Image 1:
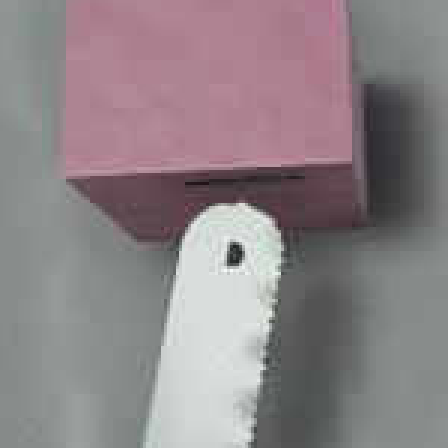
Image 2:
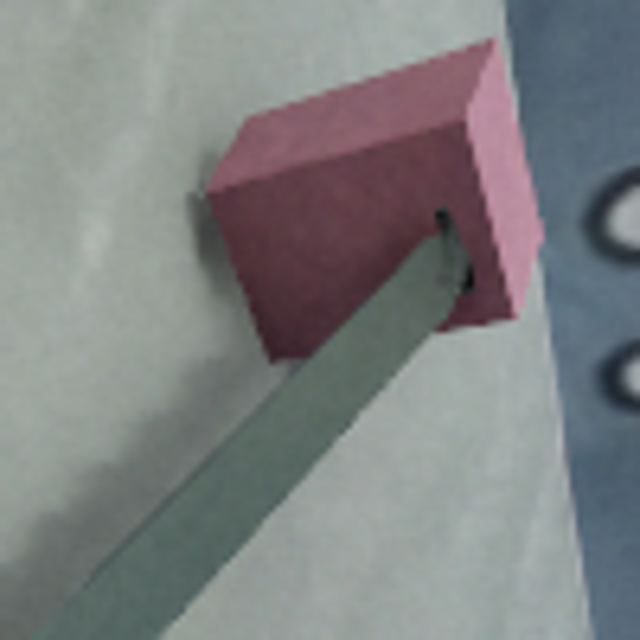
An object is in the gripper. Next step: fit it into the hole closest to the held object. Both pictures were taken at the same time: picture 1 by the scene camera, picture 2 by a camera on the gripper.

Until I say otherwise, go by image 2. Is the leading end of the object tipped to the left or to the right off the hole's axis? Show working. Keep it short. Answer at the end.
Leading end at x=453, y=262
50 mm back along its center line: x=297, y=427
If it were straight, that would be at x=369, y=492
The difference has a component of 89.4 px to the left
At about 9.24 px/mm, that's 89.4 / 9.24 = 9.7 mm
Its rear end leans asin(9.7 / 50) = 11° that way, so its leading end points to the right
Answer: Right

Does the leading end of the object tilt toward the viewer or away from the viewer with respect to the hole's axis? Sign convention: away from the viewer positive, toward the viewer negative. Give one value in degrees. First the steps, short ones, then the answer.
Leading end at x=453, y=262
50 mm back along its center line: x=297, y=427
If it were straight, that would be at x=369, y=492
The difference has a component of 40.3 px toward the viewer
At about 6.62 px/mm, that's 40.3 / 6.62 = 6.1 mm
Its rear end leans asin(6.1 / 50) = 7° that way, so its leading end points away from the viewer
Answer: 7
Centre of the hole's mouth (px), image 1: x=241, y=180
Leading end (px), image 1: x=242, y=202
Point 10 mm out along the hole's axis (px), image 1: x=242, y=265
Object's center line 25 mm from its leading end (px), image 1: x=202, y=424
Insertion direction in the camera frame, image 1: [-0.07, -0.95, 0.30]
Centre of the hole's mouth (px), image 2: x=456, y=251
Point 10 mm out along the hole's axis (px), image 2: x=442, y=291
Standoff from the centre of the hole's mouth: 2.7 mm
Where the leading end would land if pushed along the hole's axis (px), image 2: x=457, y=251
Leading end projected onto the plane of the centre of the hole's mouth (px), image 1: x=242, y=179

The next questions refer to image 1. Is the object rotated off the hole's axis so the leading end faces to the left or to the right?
Right

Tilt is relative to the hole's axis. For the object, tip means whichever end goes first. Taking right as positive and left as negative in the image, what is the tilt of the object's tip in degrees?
10°
